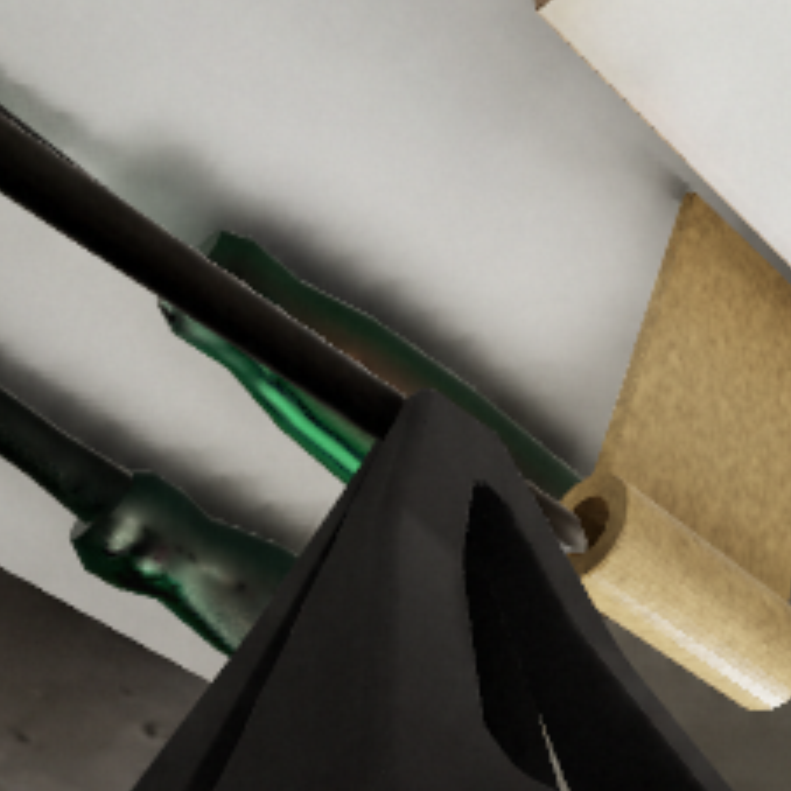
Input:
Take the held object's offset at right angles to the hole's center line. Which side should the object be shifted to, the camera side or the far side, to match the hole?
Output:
The far side, 4.5 mm.

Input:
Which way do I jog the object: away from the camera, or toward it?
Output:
away

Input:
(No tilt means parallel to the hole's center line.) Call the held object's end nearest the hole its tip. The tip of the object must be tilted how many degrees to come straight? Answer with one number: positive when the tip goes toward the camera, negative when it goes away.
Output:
+6.0°

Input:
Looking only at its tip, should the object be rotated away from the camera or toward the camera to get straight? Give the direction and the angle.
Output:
Toward the camera, 6.0°

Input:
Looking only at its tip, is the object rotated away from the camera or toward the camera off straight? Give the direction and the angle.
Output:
Away from the camera, 6.0°

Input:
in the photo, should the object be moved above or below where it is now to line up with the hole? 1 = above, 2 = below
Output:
1
